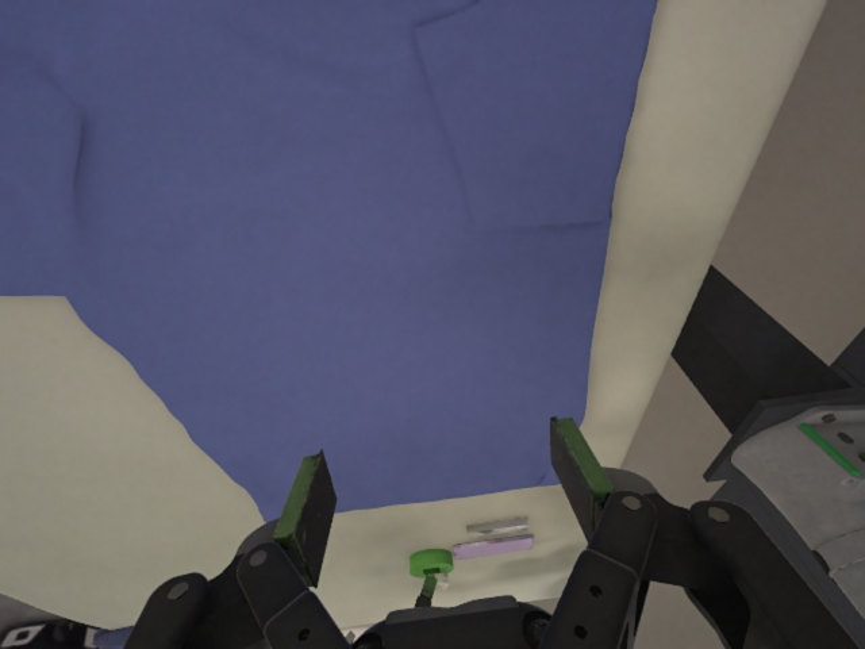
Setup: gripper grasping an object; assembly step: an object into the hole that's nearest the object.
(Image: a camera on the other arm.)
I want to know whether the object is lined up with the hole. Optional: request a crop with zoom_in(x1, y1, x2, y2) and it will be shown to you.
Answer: zoom_in(360, 500, 500, 640)
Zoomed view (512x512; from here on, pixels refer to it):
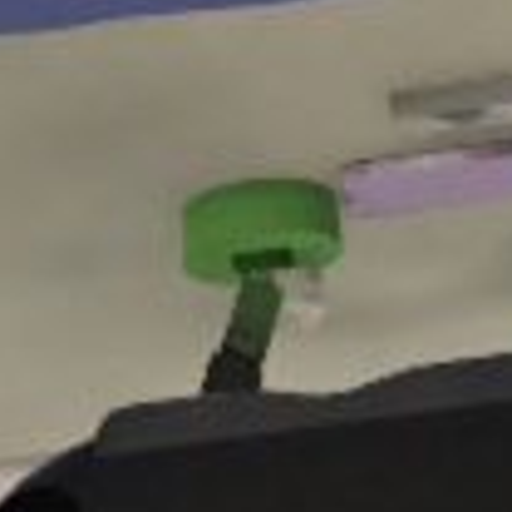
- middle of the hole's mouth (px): (263, 260)
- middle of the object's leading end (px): (288, 277)
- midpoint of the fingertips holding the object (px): (261, 293)
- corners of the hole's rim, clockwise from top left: (230, 253), (291, 245), (294, 266), (235, 273)
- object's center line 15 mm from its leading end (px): (291, 310)
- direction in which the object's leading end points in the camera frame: [-0.11, -0.66, 0.74]
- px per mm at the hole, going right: 1.8
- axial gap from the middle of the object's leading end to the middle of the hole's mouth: 8.0 mm
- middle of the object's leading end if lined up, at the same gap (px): (264, 276)
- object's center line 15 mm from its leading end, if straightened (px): (291, 310)
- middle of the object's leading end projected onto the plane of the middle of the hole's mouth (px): (287, 261)
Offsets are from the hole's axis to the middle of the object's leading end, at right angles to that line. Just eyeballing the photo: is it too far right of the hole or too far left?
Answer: It's too far right.
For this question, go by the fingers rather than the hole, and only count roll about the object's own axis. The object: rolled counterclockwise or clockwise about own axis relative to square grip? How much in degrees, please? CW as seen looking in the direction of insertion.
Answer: Can't tell exactly from this view: probably between 24.0 degrees clockwise and 17.0 degrees counterclockwise. I'd look again from closer, or from another side.
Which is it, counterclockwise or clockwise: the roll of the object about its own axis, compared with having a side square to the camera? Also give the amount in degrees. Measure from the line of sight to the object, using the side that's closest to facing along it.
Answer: Hard to tell from this view: somewhere between 58.0 degrees clockwise and 16.0 degrees clockwise. I'd look again from closer, or from another side.
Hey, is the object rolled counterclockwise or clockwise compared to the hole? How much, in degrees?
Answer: Can't tell exactly from this view: somewhere between 31.0 degrees clockwise and 10.0 degrees counterclockwise. I'd look again from closer, or from another side.
